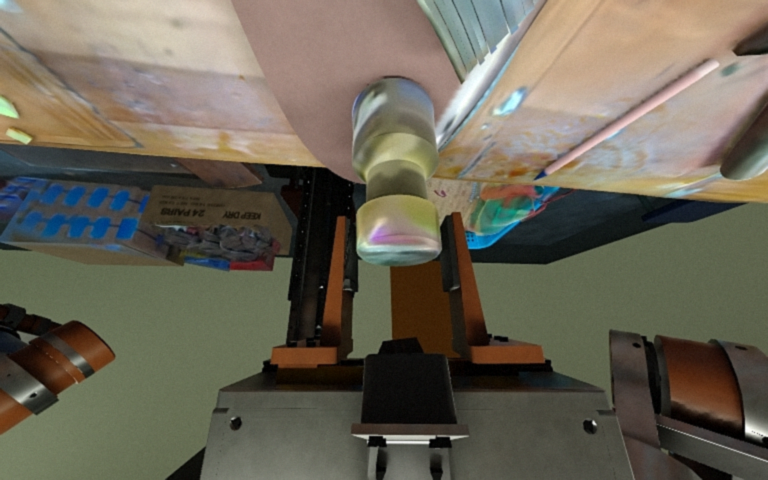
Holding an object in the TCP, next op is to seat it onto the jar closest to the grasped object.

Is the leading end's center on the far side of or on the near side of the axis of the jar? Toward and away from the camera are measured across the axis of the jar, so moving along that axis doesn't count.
Near side
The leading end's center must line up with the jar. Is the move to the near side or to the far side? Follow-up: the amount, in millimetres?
5.4 mm to the far side
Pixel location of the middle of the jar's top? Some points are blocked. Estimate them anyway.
(397, 208)
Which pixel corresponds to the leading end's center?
(397, 218)
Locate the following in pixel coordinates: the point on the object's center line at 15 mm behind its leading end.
(398, 242)
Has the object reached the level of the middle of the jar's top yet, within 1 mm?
No
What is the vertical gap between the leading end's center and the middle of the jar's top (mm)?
9.1
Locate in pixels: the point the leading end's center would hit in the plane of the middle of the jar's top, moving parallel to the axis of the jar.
(396, 204)
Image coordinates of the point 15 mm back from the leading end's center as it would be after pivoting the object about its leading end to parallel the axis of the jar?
(398, 242)
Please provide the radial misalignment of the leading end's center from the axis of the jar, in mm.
5.4
